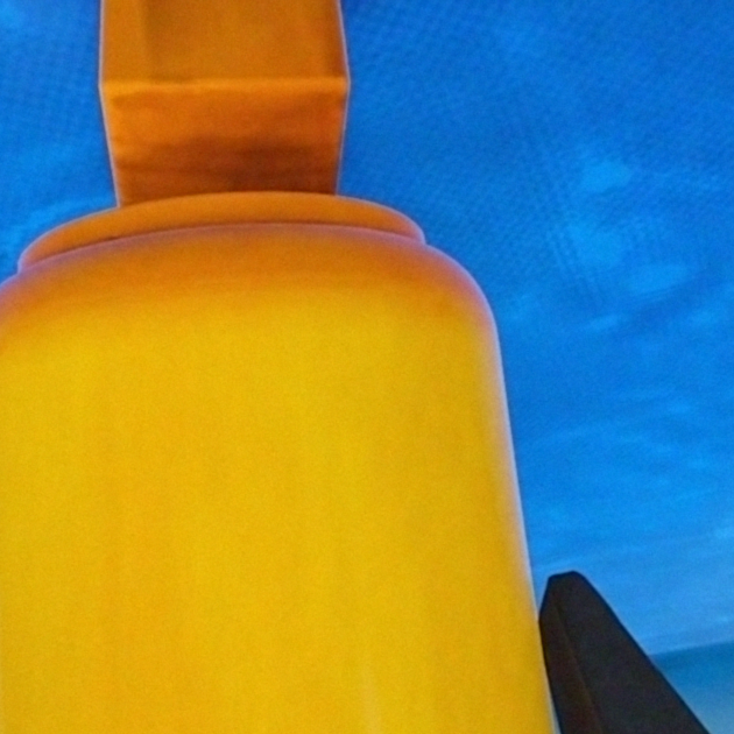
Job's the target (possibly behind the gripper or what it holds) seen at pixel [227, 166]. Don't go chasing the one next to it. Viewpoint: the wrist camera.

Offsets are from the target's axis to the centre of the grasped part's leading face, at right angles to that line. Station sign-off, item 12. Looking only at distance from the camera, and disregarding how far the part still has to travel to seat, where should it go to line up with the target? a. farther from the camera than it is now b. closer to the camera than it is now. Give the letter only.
a
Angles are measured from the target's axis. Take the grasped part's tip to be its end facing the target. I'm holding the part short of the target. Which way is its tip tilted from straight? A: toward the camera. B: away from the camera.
A
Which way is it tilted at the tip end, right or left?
left
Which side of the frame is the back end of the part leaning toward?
Right
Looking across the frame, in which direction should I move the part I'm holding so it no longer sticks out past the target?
To the right.
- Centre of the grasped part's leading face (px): (224, 258)
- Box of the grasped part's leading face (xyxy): [17, 189, 423, 306]
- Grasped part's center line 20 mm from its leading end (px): (241, 466)
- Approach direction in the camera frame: [-0.08, -0.87, 0.49]
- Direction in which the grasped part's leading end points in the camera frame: [-0.09, -0.98, 0.16]
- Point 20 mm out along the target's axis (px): (235, 319)
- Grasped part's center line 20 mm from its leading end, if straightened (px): (234, 446)
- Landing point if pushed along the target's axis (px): (218, 117)
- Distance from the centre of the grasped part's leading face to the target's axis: 7.8 mm
